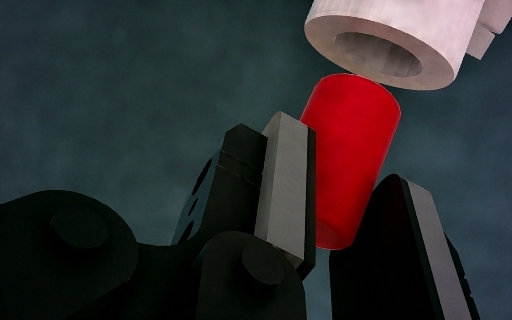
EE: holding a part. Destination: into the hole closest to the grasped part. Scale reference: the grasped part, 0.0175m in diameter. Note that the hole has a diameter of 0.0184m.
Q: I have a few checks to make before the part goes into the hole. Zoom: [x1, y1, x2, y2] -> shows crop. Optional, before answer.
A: [212, 10, 512, 310]
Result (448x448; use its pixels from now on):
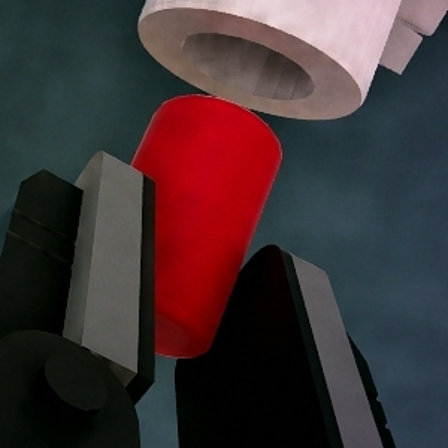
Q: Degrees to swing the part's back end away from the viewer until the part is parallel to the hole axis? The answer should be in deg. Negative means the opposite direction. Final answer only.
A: 15
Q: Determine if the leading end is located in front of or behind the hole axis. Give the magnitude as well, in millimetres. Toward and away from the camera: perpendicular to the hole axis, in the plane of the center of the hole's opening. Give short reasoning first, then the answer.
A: Leading end at (219, 133), hole at (246, 68)
Gap along the axis ≈ 9.6 mm
Pushed straight in, it lands at (244, 67)
Its miss has a component of 0.1 px toward the viewer
Scale that way ≈ 2.74 px/mm
Offset = 0.1 / 2.74 = 0.0 mm
Answer: 0.0 mm
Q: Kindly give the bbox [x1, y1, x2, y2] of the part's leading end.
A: [156, 89, 284, 172]
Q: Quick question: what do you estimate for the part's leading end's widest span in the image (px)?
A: 135 px
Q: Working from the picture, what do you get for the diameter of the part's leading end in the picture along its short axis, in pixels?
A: 71 px
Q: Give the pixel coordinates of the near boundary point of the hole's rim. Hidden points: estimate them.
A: (256, 42)
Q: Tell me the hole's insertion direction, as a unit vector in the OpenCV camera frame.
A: [0.38, -0.92, 0.13]
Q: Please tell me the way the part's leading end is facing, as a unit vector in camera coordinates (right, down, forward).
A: [0.40, -0.83, 0.39]
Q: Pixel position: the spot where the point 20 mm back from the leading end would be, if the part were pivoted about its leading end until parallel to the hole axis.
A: (163, 274)
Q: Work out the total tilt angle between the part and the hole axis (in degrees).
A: 15°
